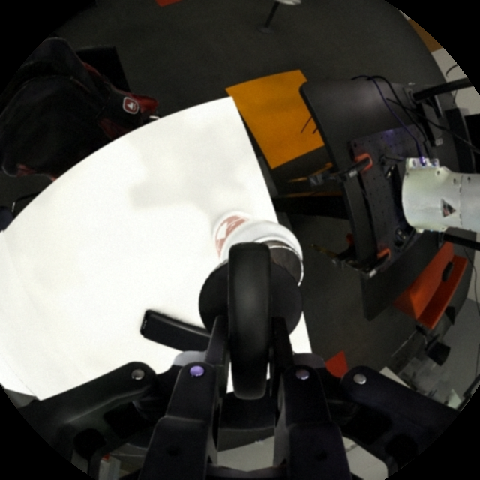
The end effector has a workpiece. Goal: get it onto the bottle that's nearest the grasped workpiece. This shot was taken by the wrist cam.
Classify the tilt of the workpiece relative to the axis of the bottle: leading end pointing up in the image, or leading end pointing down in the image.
down

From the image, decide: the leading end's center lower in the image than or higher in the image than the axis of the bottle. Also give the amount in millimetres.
lower, 3 mm

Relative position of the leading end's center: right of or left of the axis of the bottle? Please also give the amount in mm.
left, 30 mm

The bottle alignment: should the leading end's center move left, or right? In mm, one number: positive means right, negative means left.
30

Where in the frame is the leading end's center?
(250, 296)

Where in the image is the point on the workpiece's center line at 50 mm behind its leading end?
(250, 334)

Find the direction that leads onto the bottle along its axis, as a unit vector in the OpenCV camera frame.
[-0.18, -0.20, 0.96]

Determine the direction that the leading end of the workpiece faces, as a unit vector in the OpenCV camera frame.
[0.06, -0.12, 0.99]

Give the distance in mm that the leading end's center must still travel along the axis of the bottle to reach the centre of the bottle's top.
27 mm

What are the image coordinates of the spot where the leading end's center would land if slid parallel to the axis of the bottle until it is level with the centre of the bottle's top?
(243, 282)

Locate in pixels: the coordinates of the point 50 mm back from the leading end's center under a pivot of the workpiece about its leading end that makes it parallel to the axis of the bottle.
(272, 339)
